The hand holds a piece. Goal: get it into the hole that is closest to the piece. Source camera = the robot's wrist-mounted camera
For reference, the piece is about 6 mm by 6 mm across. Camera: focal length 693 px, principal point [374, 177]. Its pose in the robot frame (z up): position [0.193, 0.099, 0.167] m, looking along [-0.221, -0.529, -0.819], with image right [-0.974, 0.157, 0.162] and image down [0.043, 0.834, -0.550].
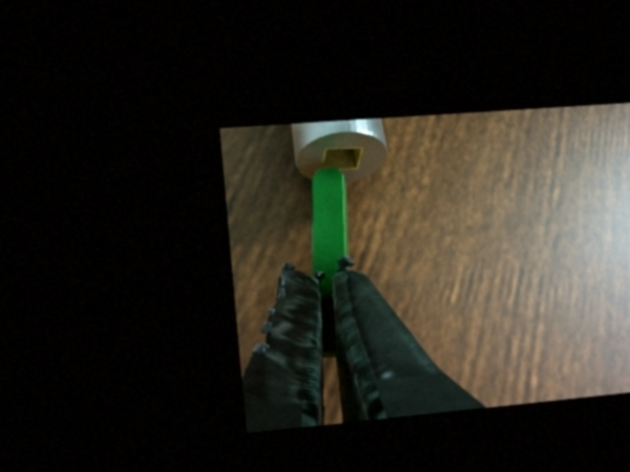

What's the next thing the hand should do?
Swing the piece's tail end 6° right, pivoting on its leading end. Roll it 14° clockwise, as seen from its tail end. Shift the piece 2.8 mm right and 0.8 mm to the far side. Then slide it straight in.
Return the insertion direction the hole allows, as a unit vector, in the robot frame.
[-0.01, -1.00, 0.00]
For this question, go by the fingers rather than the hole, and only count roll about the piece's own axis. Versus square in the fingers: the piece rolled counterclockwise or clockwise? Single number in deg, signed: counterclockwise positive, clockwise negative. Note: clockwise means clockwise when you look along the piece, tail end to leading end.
8
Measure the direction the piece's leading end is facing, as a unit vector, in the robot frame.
[-0.10, -0.99, 0.02]
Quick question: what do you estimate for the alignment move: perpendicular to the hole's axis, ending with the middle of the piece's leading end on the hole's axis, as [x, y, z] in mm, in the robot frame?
[-2.9, 0.0, -0.2]
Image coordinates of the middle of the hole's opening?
[341, 158]
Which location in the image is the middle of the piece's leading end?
[329, 172]
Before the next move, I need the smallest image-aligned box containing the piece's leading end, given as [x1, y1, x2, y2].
[314, 164, 343, 180]
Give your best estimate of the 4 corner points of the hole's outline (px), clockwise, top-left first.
[326, 149], [361, 148], [356, 168], [322, 169]
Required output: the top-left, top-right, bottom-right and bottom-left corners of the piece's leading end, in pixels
[314, 166], [340, 164], [343, 178], [318, 180]
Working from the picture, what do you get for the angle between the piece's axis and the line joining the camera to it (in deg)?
57°
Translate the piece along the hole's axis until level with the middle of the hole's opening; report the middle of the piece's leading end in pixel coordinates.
[327, 158]
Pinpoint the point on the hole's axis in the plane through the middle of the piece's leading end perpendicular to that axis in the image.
[343, 172]
